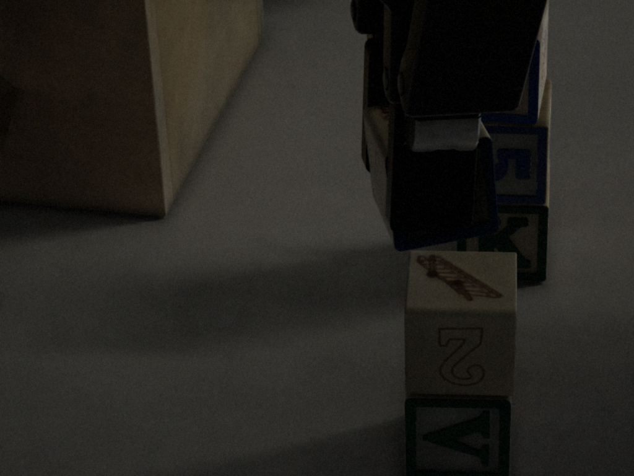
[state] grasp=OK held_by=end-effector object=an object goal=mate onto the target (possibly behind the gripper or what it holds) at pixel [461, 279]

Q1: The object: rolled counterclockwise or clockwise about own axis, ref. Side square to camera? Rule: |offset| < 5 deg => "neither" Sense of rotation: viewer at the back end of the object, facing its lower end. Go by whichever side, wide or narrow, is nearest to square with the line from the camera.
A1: counterclockwise
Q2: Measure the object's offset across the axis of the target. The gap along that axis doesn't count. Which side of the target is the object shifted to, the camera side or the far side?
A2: The camera side, 2 mm.
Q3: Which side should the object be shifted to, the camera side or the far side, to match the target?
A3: The far side, 2 mm.
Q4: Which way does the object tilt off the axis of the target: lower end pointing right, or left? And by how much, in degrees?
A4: right, 5 deg
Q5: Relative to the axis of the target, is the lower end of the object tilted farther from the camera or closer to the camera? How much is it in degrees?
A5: closer, 3 deg
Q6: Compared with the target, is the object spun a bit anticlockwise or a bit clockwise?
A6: anticlockwise
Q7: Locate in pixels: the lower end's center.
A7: (435, 216)
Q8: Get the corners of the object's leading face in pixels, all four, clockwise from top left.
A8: (373, 200), (472, 181), (499, 233), (395, 253)
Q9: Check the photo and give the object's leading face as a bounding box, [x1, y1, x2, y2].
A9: [373, 181, 499, 253]
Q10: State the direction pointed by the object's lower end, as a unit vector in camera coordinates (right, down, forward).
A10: [0.12, 0.86, 0.50]
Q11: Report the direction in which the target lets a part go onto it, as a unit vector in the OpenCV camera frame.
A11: [0.04, 0.83, 0.55]
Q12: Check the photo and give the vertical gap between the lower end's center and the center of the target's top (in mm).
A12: 22 mm
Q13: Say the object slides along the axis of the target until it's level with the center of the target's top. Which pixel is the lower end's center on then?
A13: (435, 282)
